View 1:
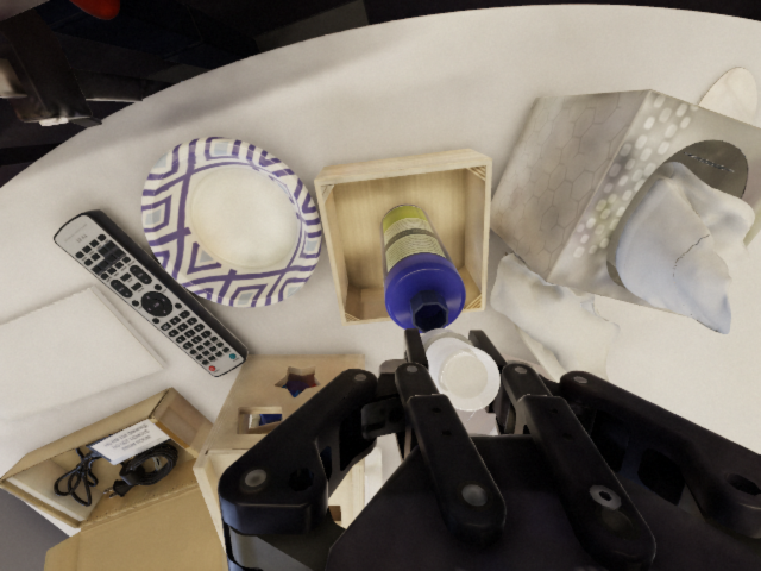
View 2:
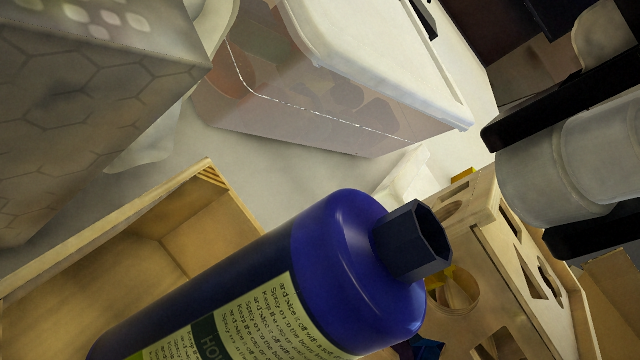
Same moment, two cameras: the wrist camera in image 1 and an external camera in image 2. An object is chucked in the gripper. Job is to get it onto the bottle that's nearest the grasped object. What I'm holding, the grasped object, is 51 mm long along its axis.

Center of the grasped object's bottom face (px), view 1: [441, 356]
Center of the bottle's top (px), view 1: [430, 318]
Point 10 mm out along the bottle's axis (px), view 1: [433, 328]
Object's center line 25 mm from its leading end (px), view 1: [452, 365]
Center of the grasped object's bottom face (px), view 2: [531, 178]
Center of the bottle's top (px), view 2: [432, 231]
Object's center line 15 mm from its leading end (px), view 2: [583, 161]
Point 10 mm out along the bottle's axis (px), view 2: [462, 216]
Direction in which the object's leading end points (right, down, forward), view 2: [-0.46, 0.26, 0.85]
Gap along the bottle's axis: 31.1 mm
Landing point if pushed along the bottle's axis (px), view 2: [433, 227]
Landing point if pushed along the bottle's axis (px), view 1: [431, 321]
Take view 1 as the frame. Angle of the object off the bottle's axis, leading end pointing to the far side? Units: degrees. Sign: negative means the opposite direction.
29.8
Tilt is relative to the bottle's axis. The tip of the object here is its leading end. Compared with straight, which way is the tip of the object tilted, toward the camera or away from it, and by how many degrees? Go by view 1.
Away from the camera, 29.8°
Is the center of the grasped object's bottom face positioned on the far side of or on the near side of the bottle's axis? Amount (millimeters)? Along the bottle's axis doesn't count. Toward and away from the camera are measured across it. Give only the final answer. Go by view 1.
2.1 mm to the far side
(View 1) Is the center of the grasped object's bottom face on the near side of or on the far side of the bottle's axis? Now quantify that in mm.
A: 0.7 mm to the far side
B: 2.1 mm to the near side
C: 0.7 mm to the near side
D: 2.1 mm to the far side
D
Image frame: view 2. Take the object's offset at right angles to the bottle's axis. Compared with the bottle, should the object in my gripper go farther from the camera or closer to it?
It should go closer to the camera.
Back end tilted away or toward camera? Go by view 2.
toward
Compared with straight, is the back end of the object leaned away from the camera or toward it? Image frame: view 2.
Toward the camera
